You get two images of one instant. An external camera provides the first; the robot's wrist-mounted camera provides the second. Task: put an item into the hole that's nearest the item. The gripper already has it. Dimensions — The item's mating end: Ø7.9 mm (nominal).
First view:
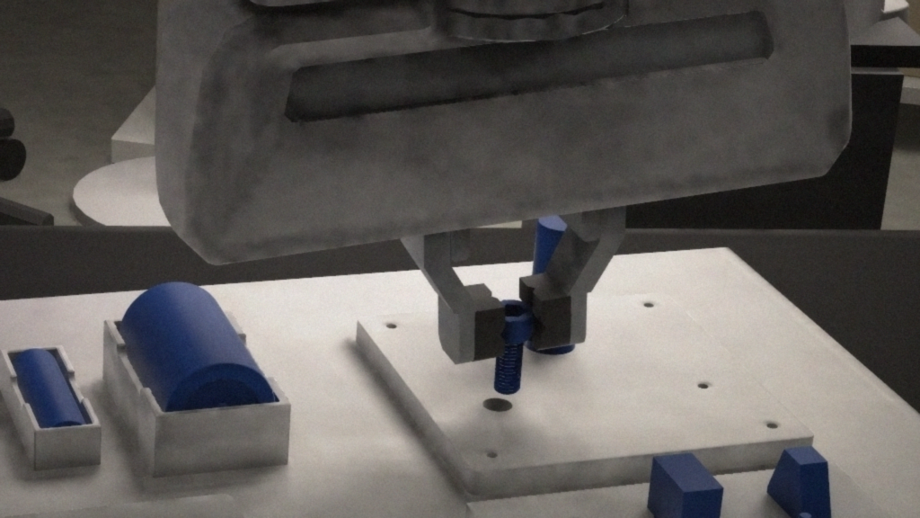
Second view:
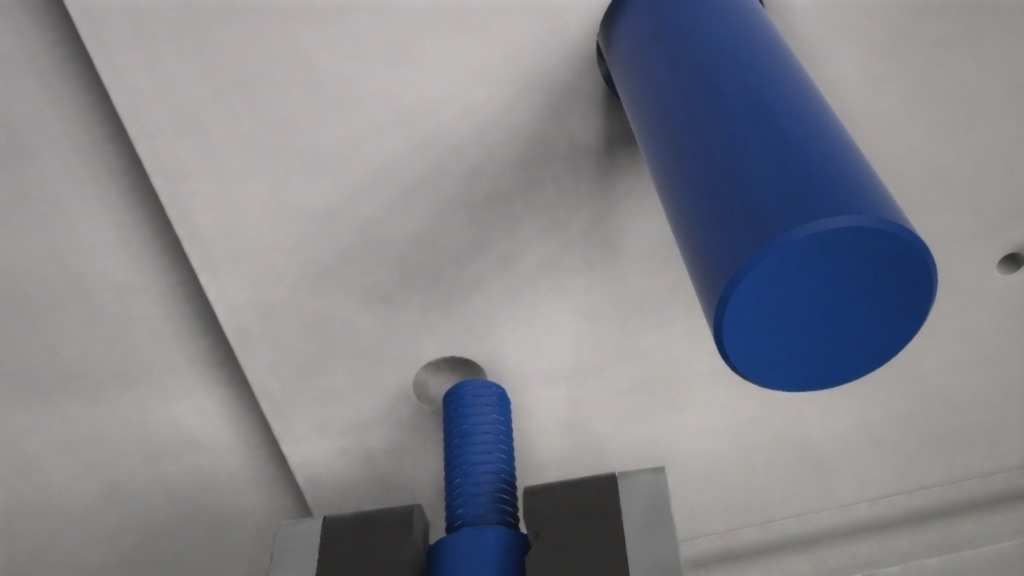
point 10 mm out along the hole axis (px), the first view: (500, 374)
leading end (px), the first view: (506, 387)
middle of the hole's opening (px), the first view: (497, 404)
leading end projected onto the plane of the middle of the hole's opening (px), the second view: (473, 372)
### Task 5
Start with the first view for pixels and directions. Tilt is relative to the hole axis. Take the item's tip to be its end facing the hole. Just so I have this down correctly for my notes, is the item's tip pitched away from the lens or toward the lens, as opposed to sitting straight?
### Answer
Away
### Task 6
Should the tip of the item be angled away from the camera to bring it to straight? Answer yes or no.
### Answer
no
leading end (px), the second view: (476, 399)
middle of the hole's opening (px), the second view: (450, 385)
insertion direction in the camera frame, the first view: [-0.07, 0.92, 0.38]
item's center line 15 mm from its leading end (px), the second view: (481, 513)
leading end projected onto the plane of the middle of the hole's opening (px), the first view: (505, 401)
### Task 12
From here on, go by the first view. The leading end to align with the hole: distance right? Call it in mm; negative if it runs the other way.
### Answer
-2.4
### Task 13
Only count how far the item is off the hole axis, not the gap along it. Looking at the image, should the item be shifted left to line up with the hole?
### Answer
Yes
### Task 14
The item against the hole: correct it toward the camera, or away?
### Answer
toward the camera
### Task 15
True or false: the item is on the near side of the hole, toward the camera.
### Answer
False
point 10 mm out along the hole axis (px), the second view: (456, 446)
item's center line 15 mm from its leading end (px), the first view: (510, 346)
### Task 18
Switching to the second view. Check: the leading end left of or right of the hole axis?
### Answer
right
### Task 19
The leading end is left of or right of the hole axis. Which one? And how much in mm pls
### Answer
2.9 mm right
